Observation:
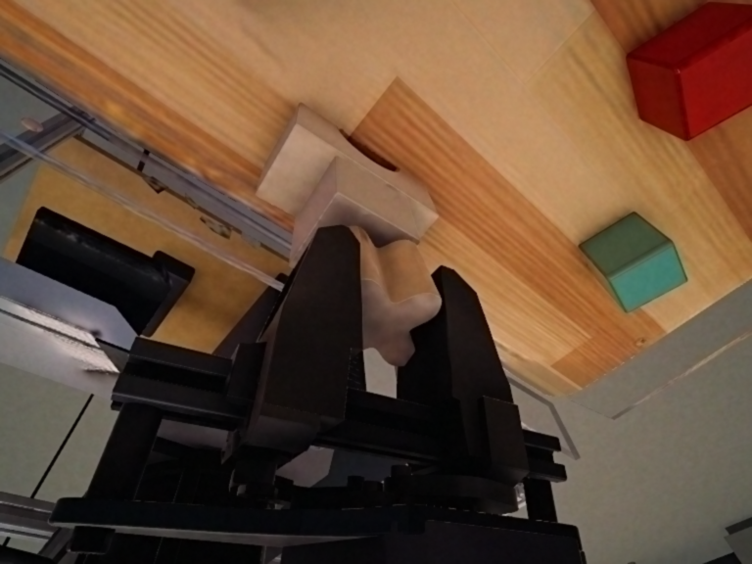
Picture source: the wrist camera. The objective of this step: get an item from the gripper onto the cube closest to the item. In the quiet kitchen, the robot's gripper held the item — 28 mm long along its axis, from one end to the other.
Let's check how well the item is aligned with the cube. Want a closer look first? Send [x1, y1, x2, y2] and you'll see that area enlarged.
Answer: [170, 130, 460, 420]
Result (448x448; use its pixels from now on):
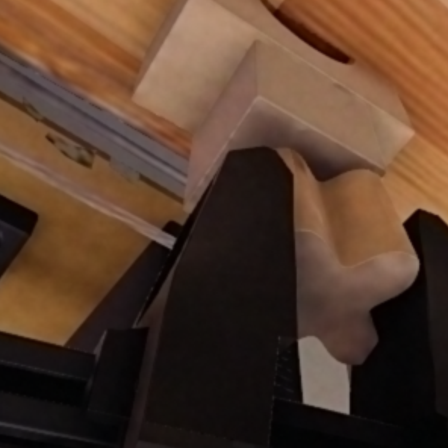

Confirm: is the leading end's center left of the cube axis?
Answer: No

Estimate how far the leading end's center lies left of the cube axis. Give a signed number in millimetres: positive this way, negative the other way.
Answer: -3.9

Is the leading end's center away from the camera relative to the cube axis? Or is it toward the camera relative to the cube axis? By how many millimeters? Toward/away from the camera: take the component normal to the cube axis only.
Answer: 3.0 mm away

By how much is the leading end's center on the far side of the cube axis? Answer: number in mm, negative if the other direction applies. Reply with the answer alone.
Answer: 3.0

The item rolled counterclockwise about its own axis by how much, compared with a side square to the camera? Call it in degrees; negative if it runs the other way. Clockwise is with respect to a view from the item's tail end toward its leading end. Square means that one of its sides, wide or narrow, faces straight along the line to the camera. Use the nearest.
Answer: -31

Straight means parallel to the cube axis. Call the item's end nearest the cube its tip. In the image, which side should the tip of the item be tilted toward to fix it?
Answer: Right

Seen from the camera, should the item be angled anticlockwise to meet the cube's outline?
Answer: No

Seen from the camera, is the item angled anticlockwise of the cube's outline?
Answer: Yes

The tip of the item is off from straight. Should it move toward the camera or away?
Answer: toward

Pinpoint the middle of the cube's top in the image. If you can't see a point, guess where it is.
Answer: (284, 191)

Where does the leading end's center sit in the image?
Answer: (306, 212)

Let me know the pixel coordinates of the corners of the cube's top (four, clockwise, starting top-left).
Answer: (257, 94), (390, 171), (306, 270), (179, 211)

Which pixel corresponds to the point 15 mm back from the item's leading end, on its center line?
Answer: (317, 256)

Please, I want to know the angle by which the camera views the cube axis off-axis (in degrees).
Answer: 33

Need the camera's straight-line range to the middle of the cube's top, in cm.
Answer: 12.7 cm

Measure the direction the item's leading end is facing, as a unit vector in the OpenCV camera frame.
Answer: [-0.14, -0.55, 0.82]

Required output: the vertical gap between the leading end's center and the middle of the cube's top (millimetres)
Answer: 3.8

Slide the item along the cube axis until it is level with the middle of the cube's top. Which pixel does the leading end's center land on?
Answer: (305, 201)

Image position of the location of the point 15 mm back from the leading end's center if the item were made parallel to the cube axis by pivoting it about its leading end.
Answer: (313, 261)
